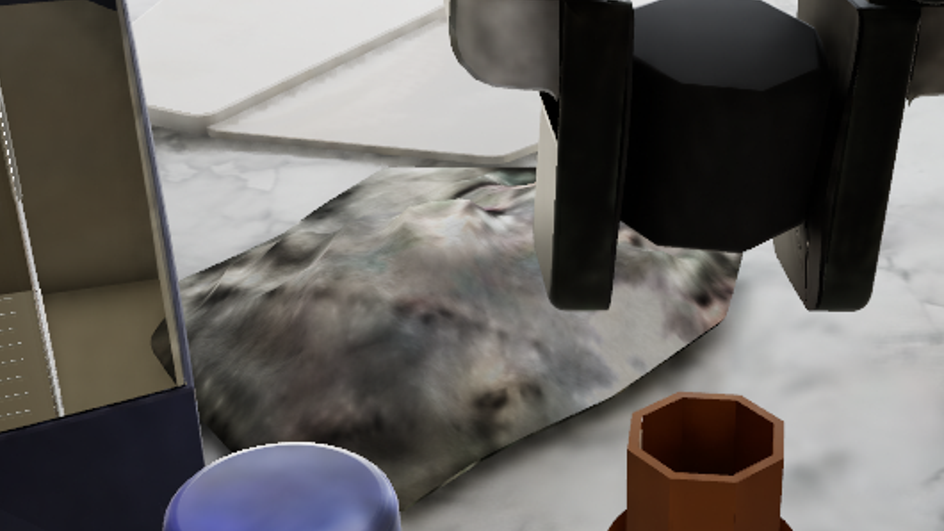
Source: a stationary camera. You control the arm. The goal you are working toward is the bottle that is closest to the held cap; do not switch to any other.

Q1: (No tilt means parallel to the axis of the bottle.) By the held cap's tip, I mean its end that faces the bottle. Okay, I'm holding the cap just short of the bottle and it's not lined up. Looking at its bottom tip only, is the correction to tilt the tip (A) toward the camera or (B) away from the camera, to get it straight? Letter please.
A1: A
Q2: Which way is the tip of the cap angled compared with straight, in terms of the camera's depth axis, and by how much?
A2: Away from the camera, 6°
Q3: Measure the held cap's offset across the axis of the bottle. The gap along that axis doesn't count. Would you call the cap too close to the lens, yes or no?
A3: Yes
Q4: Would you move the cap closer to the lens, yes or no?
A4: No
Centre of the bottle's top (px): (706, 435)
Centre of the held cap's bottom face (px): (698, 196)
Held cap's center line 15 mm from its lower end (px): (714, 89)
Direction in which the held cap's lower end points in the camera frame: [-0.07, 0.79, 0.61]
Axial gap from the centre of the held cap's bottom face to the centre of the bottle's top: 36 mm
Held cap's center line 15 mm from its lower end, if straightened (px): (702, 82)
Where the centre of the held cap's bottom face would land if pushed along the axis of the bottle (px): (690, 443)
